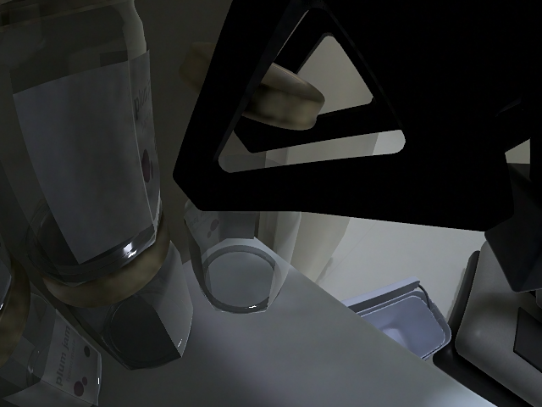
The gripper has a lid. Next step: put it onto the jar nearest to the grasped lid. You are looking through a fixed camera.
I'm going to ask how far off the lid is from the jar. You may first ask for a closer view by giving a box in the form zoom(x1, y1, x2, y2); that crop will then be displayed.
zoom(140, 30, 350, 240)
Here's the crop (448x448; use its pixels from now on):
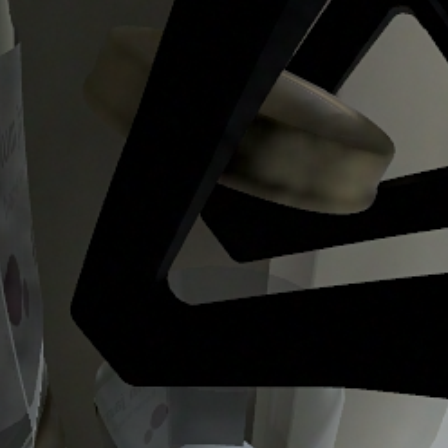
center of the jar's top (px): (223, 318)
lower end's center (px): (232, 132)
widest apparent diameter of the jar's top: 225 px
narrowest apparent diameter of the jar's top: 125 px
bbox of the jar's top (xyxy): [110, 265, 335, 391]
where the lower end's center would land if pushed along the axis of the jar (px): (221, 317)
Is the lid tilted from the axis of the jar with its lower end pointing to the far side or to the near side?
far side
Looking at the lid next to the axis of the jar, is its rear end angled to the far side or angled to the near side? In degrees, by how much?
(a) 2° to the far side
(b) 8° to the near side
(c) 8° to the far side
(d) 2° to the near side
d
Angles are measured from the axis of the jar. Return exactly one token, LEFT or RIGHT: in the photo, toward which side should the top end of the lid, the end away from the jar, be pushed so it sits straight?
LEFT
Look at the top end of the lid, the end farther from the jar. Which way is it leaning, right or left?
Right
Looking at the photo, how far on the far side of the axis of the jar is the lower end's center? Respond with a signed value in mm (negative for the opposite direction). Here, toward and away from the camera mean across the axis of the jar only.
0.3
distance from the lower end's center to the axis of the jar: 0.5 mm
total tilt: 19°
